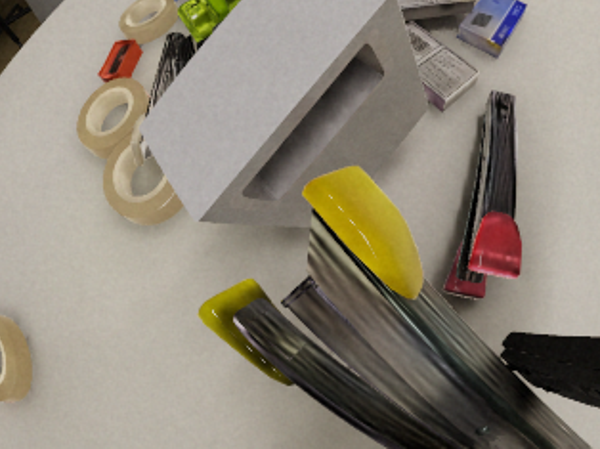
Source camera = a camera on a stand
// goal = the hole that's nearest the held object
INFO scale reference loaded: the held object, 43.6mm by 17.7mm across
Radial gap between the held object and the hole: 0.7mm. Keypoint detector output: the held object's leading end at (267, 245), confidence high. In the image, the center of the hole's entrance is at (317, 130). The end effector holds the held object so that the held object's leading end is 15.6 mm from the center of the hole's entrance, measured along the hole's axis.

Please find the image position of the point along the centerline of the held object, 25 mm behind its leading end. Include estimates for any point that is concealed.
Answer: (361, 341)
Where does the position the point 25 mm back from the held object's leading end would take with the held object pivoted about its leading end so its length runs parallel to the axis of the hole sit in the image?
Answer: (363, 343)
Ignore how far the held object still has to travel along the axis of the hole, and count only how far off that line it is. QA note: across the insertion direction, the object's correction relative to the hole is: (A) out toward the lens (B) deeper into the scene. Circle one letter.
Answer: B
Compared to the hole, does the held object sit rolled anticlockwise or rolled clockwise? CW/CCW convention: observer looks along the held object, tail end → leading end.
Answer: Anticlockwise
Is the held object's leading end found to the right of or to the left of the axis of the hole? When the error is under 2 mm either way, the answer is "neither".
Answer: Left
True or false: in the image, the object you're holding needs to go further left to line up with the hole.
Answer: False
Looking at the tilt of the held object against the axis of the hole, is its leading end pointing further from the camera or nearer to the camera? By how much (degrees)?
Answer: 8° nearer
